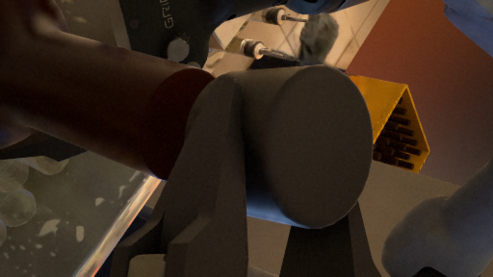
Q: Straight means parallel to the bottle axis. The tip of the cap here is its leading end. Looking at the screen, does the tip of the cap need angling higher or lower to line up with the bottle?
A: Higher
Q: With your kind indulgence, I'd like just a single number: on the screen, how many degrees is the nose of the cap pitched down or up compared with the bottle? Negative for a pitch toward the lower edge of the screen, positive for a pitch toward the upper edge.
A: -9°
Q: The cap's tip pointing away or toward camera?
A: away
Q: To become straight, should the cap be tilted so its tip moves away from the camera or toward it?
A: It should be tilted so its tip moves toward the camera.
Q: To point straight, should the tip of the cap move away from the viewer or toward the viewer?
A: toward
